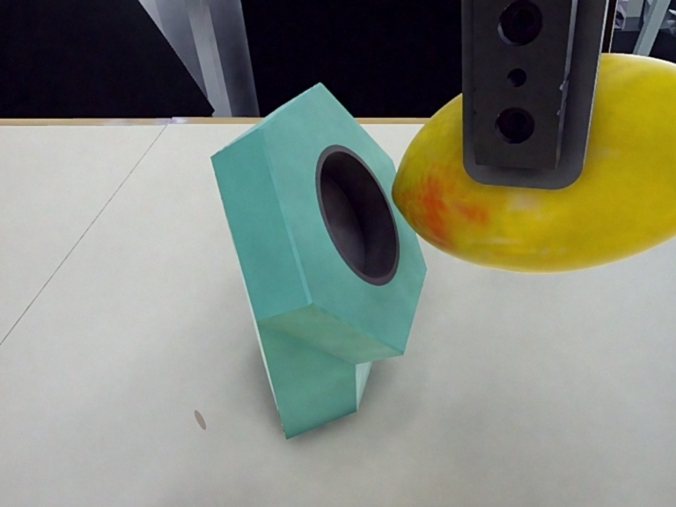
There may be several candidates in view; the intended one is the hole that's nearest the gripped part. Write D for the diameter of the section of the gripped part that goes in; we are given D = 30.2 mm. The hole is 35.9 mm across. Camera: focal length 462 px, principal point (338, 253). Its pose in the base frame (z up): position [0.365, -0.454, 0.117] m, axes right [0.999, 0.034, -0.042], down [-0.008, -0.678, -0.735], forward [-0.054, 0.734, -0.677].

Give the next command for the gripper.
Swing the gripped part's rear end 12° toward the top of the picture and 5° to the far side, pivoting on its leading end. Move the gripped part 17 mm to the near side. Then push it straight in.

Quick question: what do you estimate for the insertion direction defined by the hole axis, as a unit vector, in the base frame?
[-0.83, 0.16, -0.53]

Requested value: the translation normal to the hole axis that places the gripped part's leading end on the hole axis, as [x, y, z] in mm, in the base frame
[-6.4, -14.2, 5.8]

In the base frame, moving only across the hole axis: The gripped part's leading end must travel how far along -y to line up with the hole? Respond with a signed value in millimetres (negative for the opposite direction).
14

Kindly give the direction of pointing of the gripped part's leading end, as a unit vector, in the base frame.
[-0.85, 0.34, -0.40]

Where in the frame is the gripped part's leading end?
(393, 196)

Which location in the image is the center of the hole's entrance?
(362, 214)

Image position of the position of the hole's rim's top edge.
(336, 150)

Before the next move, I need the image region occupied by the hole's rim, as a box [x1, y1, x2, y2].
[320, 151, 396, 278]

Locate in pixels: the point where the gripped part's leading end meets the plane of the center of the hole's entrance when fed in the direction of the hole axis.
(383, 199)

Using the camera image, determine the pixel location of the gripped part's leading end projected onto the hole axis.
(372, 209)

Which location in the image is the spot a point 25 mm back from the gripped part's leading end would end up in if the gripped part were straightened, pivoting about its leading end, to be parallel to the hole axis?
(475, 162)

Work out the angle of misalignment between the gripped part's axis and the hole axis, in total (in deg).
13
